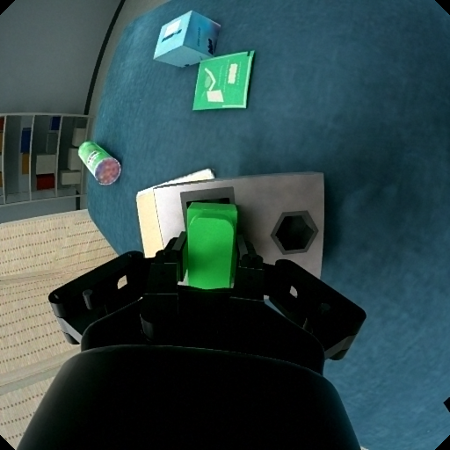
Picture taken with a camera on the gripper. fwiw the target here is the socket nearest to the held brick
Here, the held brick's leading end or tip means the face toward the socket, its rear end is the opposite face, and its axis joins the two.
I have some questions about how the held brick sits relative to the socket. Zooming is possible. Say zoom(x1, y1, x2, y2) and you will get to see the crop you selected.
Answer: zoom(120, 150, 280, 310)
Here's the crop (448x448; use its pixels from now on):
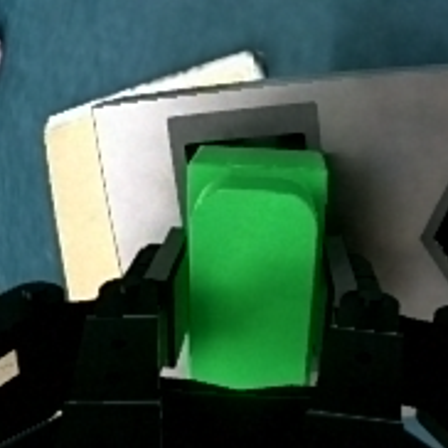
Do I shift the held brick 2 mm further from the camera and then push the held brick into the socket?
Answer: No. That move goes the wrong way. Swing the held brick's rear end 4.1 degrees to the left, pivoting on its leading end. Roll it 9.4 degrees anticlockwise, as seen from its rear end. Move the held brick 2 mm nearer to the camera. Then push it straight in.
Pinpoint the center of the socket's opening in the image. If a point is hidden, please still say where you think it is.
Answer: [257, 251]
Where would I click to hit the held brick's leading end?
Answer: [255, 262]
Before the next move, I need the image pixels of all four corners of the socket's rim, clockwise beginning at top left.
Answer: [184, 144], [304, 132], [325, 348], [217, 355]
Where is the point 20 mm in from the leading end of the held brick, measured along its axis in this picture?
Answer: [252, 291]
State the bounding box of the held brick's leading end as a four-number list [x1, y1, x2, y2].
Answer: [197, 145, 321, 363]
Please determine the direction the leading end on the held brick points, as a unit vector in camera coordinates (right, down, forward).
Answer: [-0.03, -0.28, 0.96]
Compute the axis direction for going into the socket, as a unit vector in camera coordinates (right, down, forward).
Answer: [0.05, -0.27, 0.96]
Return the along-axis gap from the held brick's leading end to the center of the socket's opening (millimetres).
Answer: 3
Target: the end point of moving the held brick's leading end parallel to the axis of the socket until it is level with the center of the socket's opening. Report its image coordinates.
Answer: [256, 258]
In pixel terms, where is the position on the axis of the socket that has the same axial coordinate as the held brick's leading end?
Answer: [256, 255]
